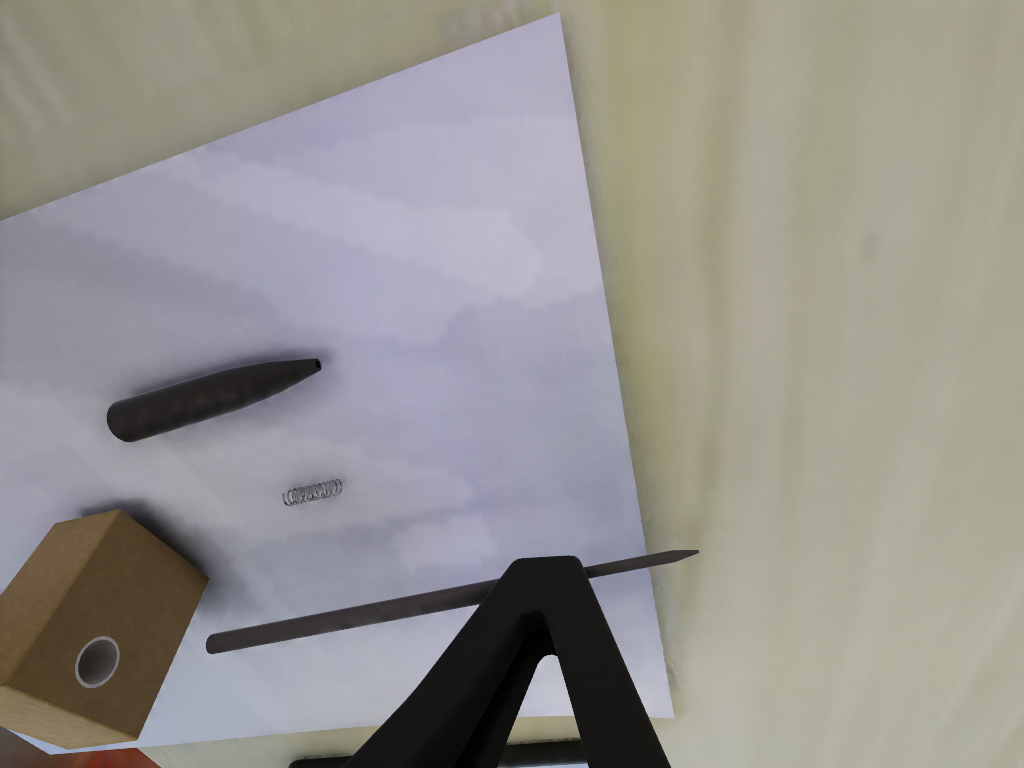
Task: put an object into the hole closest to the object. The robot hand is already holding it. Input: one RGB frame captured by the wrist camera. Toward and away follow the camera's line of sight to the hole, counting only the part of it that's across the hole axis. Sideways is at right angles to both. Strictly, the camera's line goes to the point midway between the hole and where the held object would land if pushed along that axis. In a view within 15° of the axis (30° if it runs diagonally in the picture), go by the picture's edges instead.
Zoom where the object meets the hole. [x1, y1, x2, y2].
[10, 440, 330, 760]
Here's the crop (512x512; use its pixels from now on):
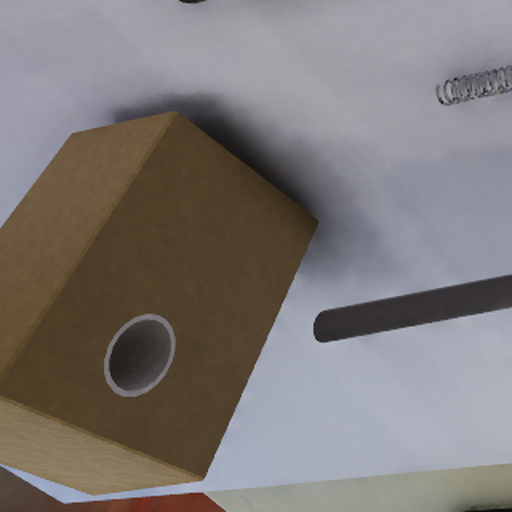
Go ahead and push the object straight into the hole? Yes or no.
Yes. It's lined up and straight, so slide it straight in.
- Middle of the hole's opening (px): x=141, y=354
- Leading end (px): x=324, y=326
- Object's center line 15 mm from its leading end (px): x=416, y=308
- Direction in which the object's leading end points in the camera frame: [-0.96, 0.24, 0.14]
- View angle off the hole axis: 41.2°
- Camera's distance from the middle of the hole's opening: 17.7 cm
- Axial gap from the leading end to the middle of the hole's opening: 33.8 mm
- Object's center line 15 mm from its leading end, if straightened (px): x=416, y=311
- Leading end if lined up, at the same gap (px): x=332, y=323
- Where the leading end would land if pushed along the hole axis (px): x=130, y=358
